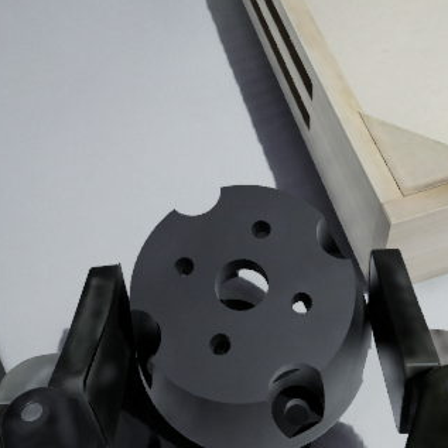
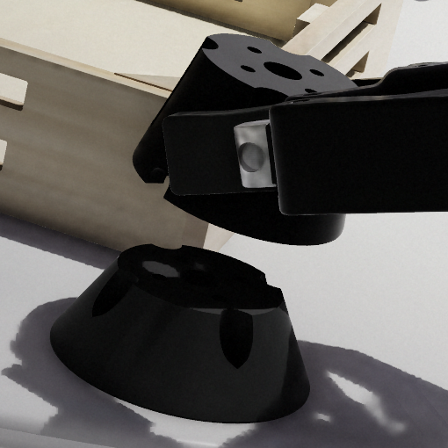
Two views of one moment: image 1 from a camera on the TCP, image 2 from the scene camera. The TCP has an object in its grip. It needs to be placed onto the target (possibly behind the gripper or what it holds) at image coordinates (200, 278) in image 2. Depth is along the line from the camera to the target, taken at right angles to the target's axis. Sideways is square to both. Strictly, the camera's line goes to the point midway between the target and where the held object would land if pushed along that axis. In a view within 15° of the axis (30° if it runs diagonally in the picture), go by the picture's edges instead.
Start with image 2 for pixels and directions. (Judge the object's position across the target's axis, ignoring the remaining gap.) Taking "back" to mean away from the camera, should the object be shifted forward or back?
forward
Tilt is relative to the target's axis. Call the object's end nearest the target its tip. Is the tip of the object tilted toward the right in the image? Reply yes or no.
no
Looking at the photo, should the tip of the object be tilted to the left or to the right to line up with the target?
To the right.
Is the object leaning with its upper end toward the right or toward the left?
Its upper end is leaning toward the right.
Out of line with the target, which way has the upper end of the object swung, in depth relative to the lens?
Toward the lens
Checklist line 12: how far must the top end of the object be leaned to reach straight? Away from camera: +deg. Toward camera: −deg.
2°
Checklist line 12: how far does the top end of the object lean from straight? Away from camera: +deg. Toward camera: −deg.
-2°
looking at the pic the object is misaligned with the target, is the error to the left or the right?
to the right
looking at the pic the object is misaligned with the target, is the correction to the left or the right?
to the left
